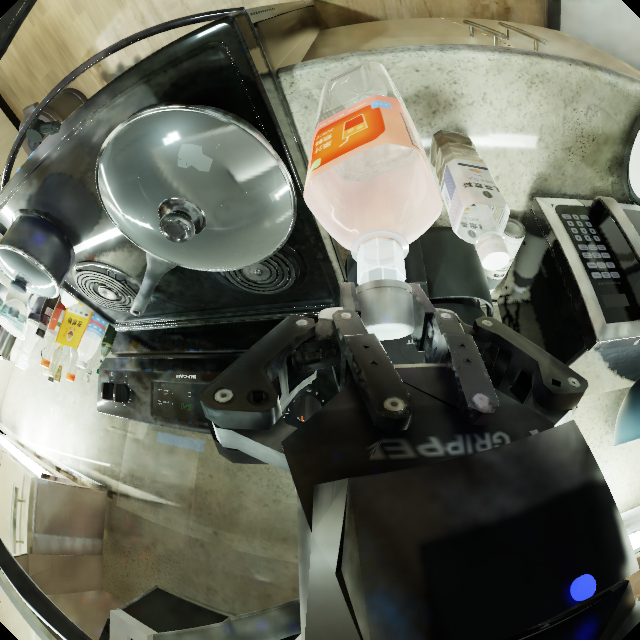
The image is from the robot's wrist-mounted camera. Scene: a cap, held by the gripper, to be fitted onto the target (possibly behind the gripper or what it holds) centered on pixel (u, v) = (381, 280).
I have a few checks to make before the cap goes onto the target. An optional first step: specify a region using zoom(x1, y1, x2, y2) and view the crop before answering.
zoom(310, 230, 430, 350)
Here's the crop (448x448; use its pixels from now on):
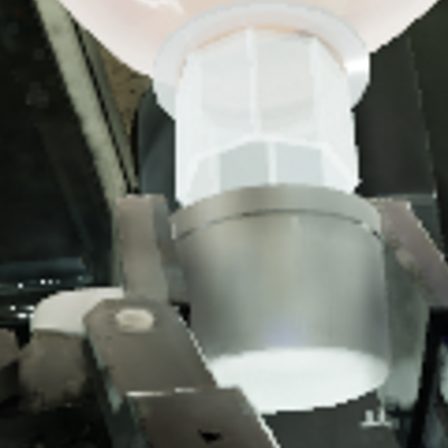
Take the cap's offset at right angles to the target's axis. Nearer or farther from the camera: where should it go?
nearer
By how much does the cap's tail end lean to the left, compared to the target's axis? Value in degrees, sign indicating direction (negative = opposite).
-2
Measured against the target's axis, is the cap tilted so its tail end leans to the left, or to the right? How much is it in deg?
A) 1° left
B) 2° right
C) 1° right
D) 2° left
B
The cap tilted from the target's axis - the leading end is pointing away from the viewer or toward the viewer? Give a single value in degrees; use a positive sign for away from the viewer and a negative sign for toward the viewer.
-10
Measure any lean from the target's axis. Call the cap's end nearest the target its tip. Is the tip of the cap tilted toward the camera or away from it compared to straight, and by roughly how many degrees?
Toward the camera, 10°
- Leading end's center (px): (269, 228)
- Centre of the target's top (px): (265, 190)
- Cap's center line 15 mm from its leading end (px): (278, 326)
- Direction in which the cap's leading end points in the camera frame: [0.00, -0.94, 0.34]
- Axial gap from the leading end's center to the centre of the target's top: 4.8 mm
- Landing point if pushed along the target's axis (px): (268, 201)
